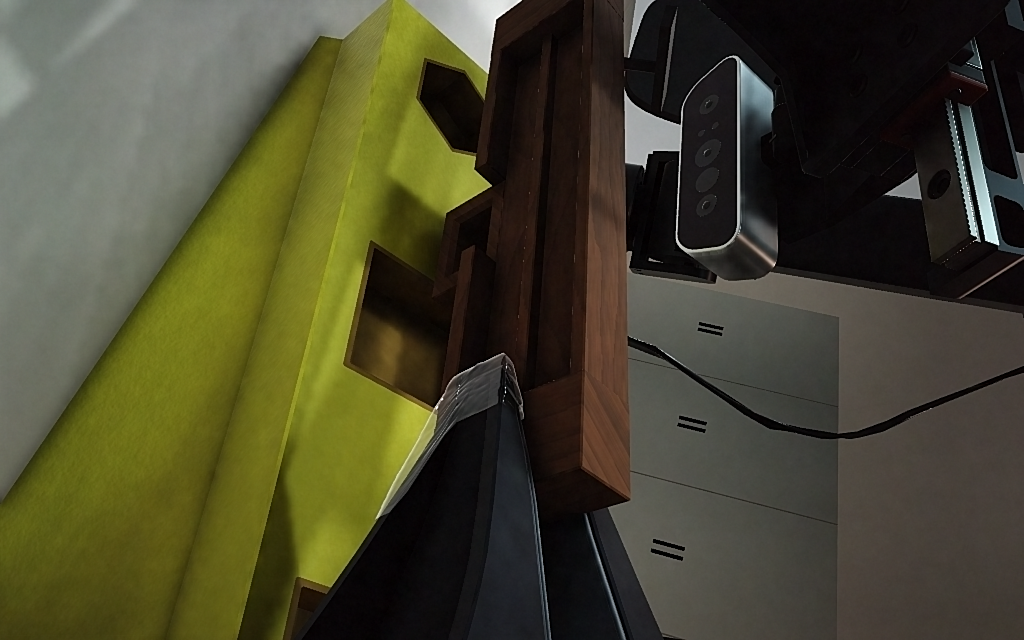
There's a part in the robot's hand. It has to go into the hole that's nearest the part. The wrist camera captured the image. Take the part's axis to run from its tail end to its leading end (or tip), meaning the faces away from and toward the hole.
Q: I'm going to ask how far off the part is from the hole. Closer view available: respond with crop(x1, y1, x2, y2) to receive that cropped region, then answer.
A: crop(210, 20, 650, 460)
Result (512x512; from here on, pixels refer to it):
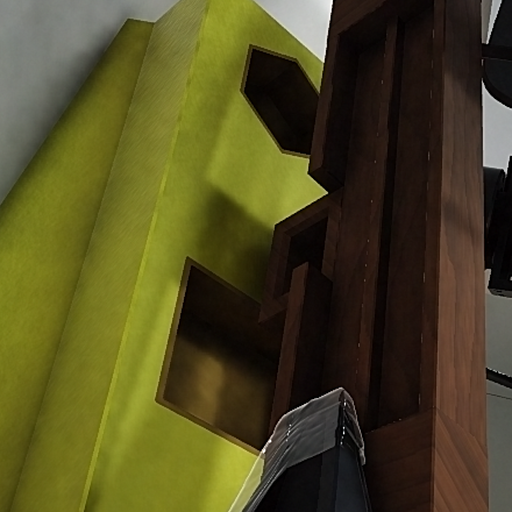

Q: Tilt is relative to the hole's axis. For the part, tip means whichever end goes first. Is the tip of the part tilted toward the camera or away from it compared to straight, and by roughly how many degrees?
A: Toward the camera, 3°

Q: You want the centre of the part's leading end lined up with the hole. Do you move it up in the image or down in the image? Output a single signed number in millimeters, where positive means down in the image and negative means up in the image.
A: +3.7

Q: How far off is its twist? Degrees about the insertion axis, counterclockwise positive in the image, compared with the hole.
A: -3

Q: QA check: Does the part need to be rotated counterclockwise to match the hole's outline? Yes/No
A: Yes

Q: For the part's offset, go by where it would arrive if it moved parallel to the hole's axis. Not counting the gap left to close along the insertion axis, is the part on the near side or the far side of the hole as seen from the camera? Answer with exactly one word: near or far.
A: far

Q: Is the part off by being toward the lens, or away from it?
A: Away from the lens, 24.4 mm.

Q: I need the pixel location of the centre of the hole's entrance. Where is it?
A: [247, 369]

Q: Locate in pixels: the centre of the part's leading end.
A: [317, 313]

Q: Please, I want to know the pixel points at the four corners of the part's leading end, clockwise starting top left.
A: [274, 224], [369, 303], [360, 401], [256, 324]

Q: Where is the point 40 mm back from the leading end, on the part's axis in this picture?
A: [470, 235]

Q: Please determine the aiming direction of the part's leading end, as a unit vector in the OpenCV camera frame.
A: [-0.76, 0.36, 0.55]

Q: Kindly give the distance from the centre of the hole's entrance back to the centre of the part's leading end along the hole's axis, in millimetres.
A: 3.4 mm

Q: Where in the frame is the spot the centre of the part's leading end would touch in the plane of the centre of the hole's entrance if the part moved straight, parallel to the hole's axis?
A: [306, 319]

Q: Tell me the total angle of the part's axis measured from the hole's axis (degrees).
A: 3°
